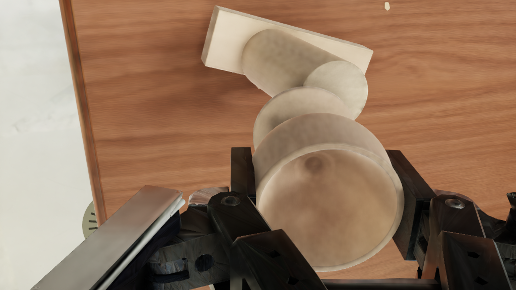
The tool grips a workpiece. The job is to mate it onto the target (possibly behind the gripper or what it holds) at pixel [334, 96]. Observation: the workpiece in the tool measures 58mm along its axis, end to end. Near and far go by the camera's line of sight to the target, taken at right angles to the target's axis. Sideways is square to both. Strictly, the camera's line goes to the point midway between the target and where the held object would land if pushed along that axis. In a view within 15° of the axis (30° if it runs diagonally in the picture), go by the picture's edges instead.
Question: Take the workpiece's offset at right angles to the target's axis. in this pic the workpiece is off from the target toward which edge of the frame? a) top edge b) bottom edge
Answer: b
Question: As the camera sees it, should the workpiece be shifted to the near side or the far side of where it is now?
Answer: the far side
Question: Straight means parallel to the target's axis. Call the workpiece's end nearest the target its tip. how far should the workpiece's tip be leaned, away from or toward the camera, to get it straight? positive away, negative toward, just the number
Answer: -8°
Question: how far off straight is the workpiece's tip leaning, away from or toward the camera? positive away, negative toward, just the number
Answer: +8°
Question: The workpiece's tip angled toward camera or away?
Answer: away
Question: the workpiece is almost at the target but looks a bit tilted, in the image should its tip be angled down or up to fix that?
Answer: its tip should be angled down.
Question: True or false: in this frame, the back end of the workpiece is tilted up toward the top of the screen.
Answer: False
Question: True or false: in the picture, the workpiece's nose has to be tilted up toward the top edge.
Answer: False
